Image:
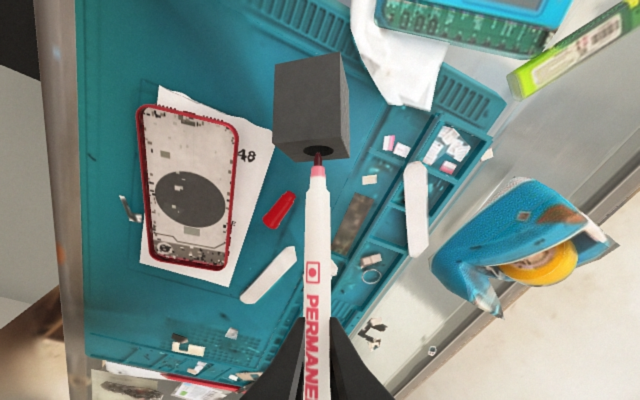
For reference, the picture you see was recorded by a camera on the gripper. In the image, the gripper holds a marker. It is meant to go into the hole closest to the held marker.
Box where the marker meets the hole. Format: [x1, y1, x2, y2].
[270, 130, 380, 240]
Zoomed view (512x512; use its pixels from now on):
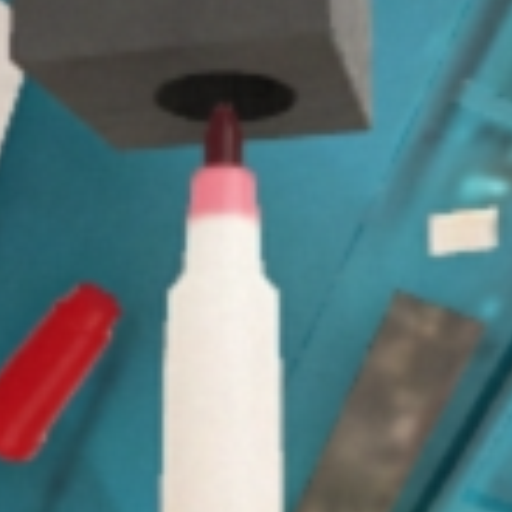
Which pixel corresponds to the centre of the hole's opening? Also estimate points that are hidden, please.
(225, 98)
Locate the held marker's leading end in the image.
(224, 104)
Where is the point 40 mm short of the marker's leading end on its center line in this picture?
(221, 467)
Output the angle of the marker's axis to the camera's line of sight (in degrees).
66.0°
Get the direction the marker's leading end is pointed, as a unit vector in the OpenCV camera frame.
[0.00, -0.98, 0.22]
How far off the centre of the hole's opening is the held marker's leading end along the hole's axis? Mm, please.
0.8 mm
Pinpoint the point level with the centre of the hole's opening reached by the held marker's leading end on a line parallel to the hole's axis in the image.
(224, 97)
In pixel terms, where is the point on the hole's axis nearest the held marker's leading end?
(225, 105)
